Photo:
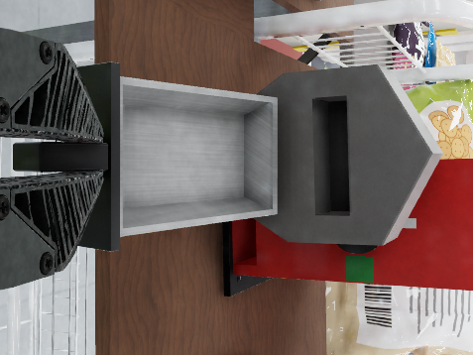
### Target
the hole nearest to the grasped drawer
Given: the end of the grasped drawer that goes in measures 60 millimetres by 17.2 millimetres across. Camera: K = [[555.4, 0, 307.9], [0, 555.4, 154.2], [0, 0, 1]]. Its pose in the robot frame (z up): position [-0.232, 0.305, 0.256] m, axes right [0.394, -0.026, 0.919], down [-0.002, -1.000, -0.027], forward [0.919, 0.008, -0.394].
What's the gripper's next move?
Tilt the grasped drawer's rear end 12° nearer to the camera, pivoting on its leading end. Shift the grasped drawer 32 mm nearer to the camera. Then push it straight in.
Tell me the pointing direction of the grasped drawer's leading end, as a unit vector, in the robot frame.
[0.98, -0.01, 0.20]
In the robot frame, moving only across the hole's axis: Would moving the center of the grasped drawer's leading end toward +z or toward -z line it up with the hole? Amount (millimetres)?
+z, 32 mm
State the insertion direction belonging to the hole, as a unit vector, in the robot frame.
[1.00, 0.00, 0.00]
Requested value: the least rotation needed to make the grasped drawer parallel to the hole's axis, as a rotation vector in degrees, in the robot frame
[0, 12, 0]
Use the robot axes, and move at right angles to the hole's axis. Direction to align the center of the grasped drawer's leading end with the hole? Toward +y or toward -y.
-y
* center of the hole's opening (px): (330, 156)
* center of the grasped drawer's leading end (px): (264, 155)
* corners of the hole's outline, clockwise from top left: (312, 98), (346, 95), (349, 215), (315, 215)
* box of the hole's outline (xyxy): [312, 95, 349, 215]
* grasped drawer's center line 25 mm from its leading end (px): (231, 156)
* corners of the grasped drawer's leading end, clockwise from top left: (252, 99), (277, 97), (277, 214), (252, 212)
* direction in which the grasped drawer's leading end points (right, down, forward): [0.57, 0.00, 0.82]
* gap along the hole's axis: 14 mm
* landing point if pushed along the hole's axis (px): (276, 155)
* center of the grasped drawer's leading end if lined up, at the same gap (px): (321, 156)
